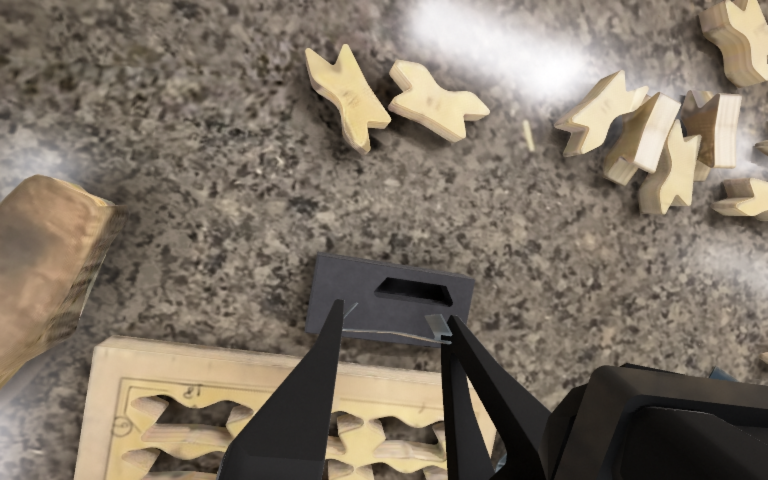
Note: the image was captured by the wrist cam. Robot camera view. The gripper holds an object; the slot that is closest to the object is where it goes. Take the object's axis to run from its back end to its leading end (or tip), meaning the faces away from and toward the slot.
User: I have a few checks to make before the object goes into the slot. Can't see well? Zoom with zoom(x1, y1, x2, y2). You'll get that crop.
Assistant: zoom(210, 140, 510, 440)
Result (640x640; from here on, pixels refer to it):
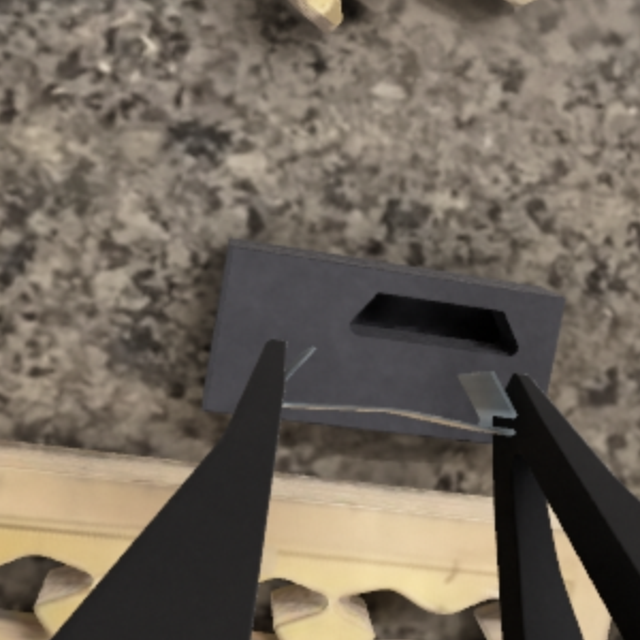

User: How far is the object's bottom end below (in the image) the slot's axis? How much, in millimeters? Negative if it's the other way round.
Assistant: +4.0

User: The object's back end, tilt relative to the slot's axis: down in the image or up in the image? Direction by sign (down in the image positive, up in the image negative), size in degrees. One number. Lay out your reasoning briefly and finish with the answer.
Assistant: Leading end at [378, 390]
20 mm back along its center line: [398, 390]
If it were straight, that would be at [398, 423]
The difference has a component of 31.7 px up in the image
At about 5.2 px/mm, that's 31.7 / 5.2 = 6.1 mm
Its back end leans asin(6.1 / 20) = 18° that way, so its leading end points down in the image
Answer: -18

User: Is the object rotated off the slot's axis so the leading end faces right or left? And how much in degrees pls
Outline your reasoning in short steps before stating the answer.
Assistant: Leading end at [378, 390]
20 mm back along its center line: [398, 390]
If it were straight, that would be at [398, 423]
The difference has a component of 0.7 px right
At about 5.24 px/mm, that's 0.7 / 5.24 = 0.1 mm
Its back end leans asin(0.1 / 20) = 0° that way
Answer: 0 deg
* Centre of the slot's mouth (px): [437, 324]
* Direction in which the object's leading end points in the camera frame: [-0.18, 0.22, 0.96]
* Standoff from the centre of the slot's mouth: 40.0 mm
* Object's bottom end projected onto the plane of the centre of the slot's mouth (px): [350, 342]
